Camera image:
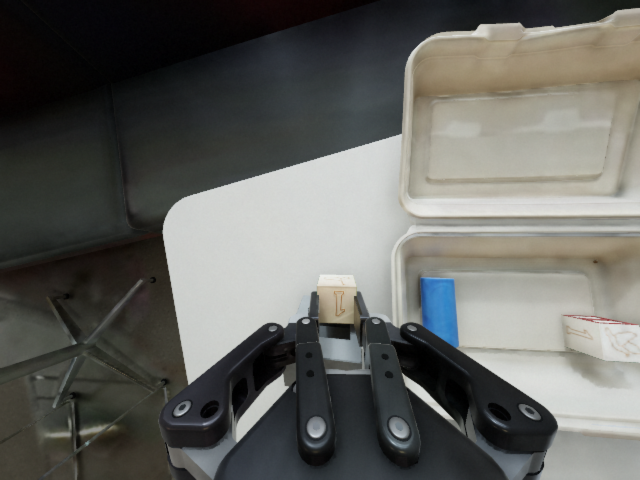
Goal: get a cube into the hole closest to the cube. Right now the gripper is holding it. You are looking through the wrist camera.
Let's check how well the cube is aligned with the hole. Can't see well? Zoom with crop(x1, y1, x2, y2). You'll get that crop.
crop(280, 270, 380, 370)
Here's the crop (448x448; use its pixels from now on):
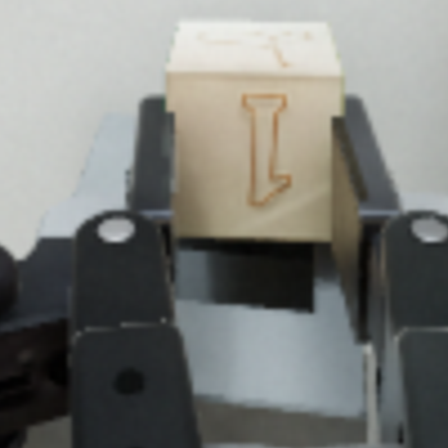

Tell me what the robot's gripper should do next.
Swing the cube's rear end 13.4° closer to the camera, pivoting on its leading end. Turn it 4.5° clockwise, as seen from its rear end. Move the cube 4.0 mm left and 4.5 mm closer to the camera. Then guide it straight in.

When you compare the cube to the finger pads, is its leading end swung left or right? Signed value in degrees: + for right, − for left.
0.1

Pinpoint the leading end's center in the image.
[253, 199]

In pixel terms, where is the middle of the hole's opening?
[231, 238]

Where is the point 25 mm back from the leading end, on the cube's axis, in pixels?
[252, 69]

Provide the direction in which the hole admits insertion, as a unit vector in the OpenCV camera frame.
[0.03, 0.94, 0.34]

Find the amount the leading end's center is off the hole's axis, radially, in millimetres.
6.0 mm
